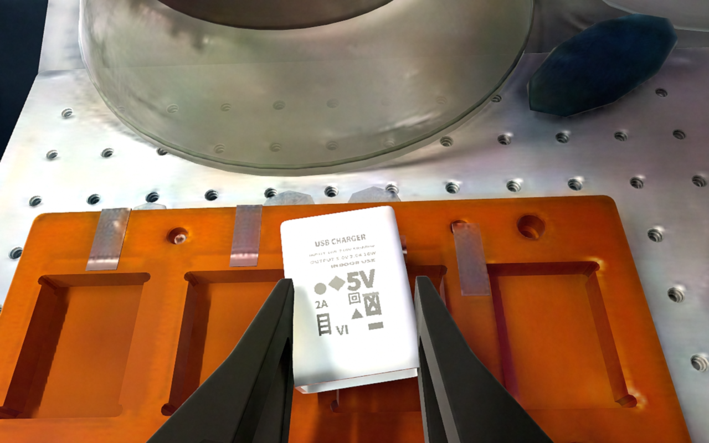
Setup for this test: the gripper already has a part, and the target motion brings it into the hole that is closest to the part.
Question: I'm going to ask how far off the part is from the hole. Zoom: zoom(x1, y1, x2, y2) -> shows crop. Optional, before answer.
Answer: zoom(170, 73, 540, 443)
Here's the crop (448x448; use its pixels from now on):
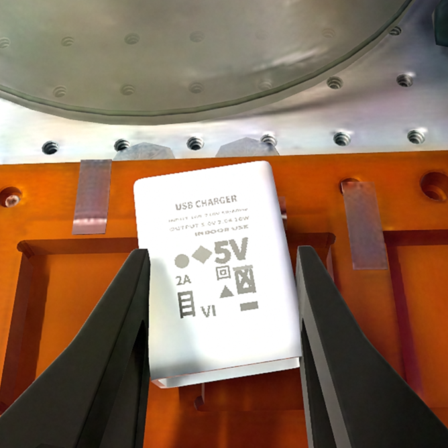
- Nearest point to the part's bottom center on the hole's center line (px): (270, 305)
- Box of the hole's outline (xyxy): [193, 231, 354, 412]
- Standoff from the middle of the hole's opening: 8.0 mm
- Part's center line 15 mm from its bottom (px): (216, 270)
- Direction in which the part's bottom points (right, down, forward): [0.03, 0.38, 0.93]
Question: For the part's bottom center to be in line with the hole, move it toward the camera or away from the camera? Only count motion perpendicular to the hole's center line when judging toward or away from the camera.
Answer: Toward
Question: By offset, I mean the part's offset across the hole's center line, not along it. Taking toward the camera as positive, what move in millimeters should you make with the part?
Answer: 5.6 mm
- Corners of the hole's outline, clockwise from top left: (196, 234), (334, 231), (354, 409), (193, 412)
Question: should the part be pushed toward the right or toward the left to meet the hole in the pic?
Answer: toward the right
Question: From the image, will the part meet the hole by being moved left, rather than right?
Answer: No
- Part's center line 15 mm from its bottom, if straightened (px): (216, 261)
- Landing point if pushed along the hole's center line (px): (220, 295)
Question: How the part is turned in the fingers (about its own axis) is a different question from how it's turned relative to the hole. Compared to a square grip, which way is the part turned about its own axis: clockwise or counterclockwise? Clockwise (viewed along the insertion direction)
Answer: Counterclockwise
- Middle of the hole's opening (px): (269, 315)
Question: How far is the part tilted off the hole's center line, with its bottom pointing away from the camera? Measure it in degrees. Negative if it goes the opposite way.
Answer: 9
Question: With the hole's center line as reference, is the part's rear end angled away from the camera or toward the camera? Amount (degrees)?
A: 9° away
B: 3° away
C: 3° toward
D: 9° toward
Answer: D
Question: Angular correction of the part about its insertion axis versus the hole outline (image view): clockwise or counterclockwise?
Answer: clockwise
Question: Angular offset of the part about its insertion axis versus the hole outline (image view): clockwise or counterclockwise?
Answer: counterclockwise
